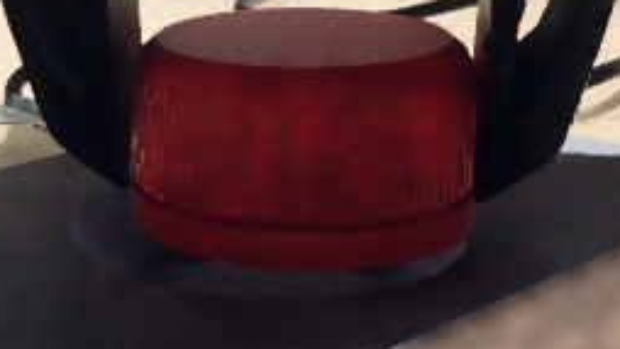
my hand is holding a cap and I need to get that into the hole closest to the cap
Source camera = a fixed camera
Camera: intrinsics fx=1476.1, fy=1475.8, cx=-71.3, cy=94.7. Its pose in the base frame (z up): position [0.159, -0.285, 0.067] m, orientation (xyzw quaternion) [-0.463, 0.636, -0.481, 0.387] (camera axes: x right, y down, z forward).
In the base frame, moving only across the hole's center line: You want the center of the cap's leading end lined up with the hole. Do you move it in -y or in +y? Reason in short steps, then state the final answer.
Move right ≈ -3.3 mm, along [-0.48, -0.87, 0.00]
Move away from the camera ≈ 0.2 mm, along [0.87, -0.48, 0.00]
y: -3.3 × -0.87 + 0.2 × -0.48 = 2.8 mm
=> +y
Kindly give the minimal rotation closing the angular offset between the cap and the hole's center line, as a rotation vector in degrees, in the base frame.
[0, 0, 0]
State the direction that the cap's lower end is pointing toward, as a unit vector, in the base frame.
[0.00, 0.00, -1.00]
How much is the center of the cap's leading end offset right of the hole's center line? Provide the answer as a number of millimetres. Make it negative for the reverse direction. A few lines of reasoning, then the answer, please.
Lower end at (298, 212), hole at (262, 226)
Gap along the axis ≈ 1.5 mm
Pushed straight in, it lands at (298, 227)
Its miss has a component of 35.8 px right
Scale that way ≈ 10.93 px/mm
Offset = 35.8 / 10.93 = 3.3 mm
=> 3.3
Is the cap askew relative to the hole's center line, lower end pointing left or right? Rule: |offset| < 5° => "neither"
neither
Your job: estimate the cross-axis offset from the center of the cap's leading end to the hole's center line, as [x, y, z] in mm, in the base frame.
[1.7, 2.8, 0.0]
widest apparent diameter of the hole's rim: 399 px
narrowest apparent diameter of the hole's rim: 127 px
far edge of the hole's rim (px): (264, 170)
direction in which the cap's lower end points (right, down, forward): [0.05, 0.97, 0.24]
